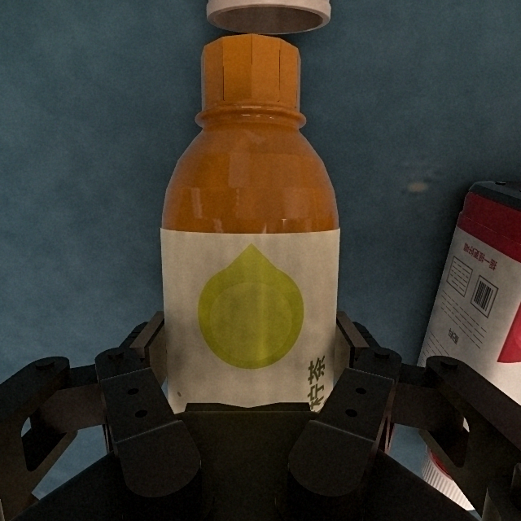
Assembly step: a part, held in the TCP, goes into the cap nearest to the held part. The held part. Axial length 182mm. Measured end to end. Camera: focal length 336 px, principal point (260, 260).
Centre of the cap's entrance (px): (268, 21)
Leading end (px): (251, 58)
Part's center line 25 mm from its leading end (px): (251, 132)
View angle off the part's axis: 69 deg
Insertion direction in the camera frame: [0.01, -0.91, -0.41]
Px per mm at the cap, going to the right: 2.9
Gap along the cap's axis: 10.6 mm
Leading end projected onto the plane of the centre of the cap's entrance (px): (251, 22)

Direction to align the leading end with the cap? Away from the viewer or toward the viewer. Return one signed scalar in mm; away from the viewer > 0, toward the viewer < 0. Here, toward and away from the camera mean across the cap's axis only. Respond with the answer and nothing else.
-1.4

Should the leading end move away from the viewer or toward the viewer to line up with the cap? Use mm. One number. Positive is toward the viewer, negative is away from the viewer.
1.4

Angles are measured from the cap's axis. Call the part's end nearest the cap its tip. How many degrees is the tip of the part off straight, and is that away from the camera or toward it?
14°, away from the camera

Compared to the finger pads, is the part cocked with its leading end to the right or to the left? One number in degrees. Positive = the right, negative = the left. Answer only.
0
